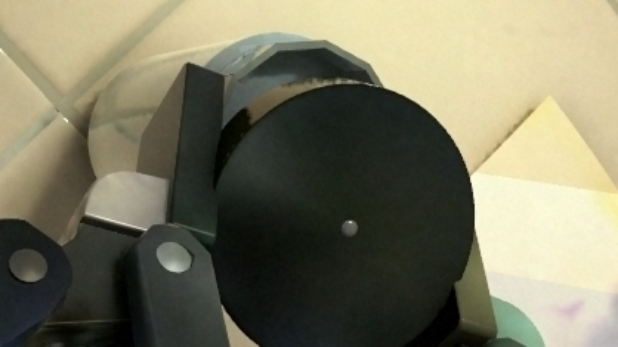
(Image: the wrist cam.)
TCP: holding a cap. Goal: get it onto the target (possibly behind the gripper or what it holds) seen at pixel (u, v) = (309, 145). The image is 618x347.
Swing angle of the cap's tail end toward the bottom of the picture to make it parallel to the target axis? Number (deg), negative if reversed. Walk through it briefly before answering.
Leading end at (321, 210)
10 mm back along its center line: (343, 224)
If it were straight, that would be at (349, 215)
The difference has a component of 9.9 px toward the bottom of the picture
At about 6.56 px/mm, that's 9.9 / 6.56 = 1.5 mm
Its tail end leans asin(1.5 / 10) = 9° that way, so its leading end points toward the top of the picture
So: -9
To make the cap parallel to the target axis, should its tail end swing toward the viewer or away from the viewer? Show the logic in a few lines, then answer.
Leading end at (321, 210)
10 mm back along its center line: (343, 224)
If it were straight, that would be at (349, 215)
The difference has a component of 5.1 px toward the viewer
At about 5.7 px/mm, that's 5.1 / 5.7 = 0.9 mm
Its tail end leans asin(0.9 / 10) = 5° that way, so its leading end points away from the viewer
So: away
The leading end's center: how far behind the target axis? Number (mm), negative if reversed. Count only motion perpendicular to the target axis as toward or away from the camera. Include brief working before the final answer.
Leading end at (321, 210), target at (309, 145)
Gap along the axis ≈ 11.5 mm
Pushed straight on, it lands at (291, 204)
Its miss has a component of 11.1 px toward the viewer
Scale that way ≈ 5.11 px/mm
Offset = 11.1 / 5.11 = 2.2 mm
So: -2.2
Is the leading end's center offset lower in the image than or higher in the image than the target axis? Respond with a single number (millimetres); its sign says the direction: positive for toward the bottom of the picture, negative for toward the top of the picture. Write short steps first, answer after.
Leading end at (321, 210), target at (309, 145)
Gap along the axis ≈ 11.5 mm
Pushed straight on, it lands at (291, 204)
Its miss has a component of 61.0 px toward the bottom of the picture
Scale that way ≈ 5.72 px/mm
Offset = 61.0 / 5.72 = 10.7 mm
So: +10.7
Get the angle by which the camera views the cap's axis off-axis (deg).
24 degrees
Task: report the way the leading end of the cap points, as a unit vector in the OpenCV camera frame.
[-0.31, -0.05, 0.95]
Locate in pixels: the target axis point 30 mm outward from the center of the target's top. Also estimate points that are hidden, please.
(397, 149)
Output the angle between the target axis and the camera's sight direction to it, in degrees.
26 degrees
